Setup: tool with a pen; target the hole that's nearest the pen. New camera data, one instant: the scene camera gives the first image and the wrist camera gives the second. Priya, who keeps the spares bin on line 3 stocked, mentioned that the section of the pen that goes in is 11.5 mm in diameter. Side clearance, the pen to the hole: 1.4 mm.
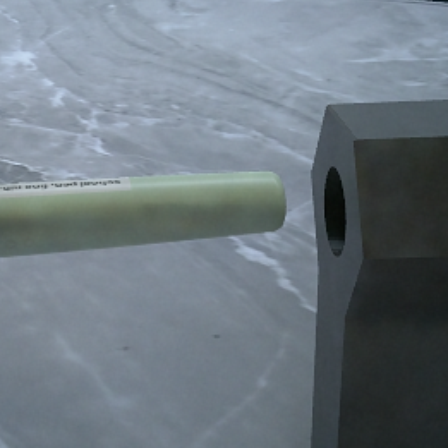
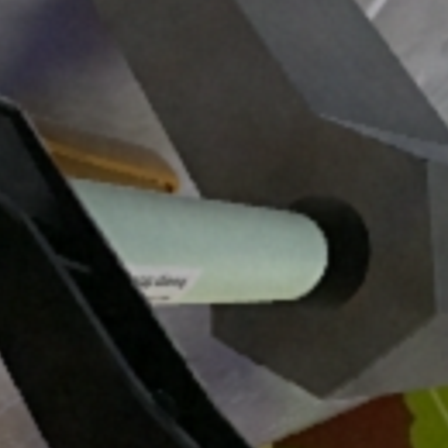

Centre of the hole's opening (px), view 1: (334, 211)
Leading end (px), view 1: (282, 200)
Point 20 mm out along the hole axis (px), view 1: (208, 216)
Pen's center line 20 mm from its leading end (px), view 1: (157, 209)
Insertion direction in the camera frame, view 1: [1.00, -0.04, -0.03]
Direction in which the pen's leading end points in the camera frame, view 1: [1.00, -0.07, 0.01]
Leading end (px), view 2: (296, 256)
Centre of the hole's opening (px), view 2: (315, 254)
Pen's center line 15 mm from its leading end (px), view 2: (217, 252)
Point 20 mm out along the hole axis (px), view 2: (223, 246)
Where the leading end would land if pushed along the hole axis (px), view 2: (331, 258)
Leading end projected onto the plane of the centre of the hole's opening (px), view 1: (333, 198)

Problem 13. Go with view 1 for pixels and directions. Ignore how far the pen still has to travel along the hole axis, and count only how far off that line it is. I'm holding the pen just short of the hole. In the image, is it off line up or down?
up

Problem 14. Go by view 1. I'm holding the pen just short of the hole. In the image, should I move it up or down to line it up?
down

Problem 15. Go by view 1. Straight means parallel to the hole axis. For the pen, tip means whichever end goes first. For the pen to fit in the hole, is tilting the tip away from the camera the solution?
No

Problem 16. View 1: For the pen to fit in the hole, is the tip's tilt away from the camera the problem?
Yes

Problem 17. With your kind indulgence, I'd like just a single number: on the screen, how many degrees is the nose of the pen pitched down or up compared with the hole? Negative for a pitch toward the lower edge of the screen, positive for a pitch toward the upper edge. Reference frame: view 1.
+2.1°

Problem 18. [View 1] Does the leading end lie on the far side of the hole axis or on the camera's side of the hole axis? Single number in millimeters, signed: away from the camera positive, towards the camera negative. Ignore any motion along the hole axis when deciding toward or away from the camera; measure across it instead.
0.6

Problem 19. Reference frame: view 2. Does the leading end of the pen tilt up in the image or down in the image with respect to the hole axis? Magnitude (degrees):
1.2 degrees up
